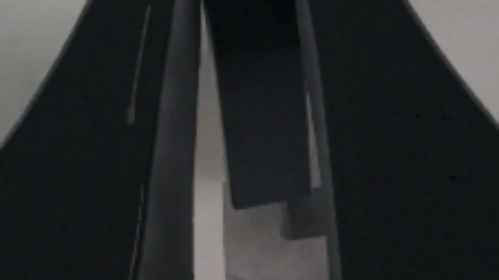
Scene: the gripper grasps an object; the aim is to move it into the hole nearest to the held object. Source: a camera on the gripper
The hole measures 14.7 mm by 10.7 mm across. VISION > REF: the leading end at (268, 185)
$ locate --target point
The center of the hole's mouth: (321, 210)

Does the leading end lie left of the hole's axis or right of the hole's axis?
Left
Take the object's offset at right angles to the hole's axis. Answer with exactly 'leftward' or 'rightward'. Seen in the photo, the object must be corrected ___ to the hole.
rightward
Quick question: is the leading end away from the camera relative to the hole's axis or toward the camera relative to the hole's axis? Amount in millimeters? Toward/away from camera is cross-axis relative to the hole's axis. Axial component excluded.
Toward, 3.2 mm
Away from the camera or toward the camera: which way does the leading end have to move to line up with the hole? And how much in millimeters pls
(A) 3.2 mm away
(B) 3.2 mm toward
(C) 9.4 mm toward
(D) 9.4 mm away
A
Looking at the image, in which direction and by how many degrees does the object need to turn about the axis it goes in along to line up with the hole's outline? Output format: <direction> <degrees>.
clockwise 8.2
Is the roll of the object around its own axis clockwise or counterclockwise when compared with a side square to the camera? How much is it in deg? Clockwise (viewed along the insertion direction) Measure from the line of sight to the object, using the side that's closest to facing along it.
Counterclockwise, 7.7°
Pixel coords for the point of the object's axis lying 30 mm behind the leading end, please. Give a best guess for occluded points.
(255, 43)
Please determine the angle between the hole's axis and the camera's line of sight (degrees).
40.4°
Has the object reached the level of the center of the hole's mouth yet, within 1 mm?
No
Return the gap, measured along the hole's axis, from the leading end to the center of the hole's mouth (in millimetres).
12.3 mm
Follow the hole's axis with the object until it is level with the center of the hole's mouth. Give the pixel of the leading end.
(281, 235)
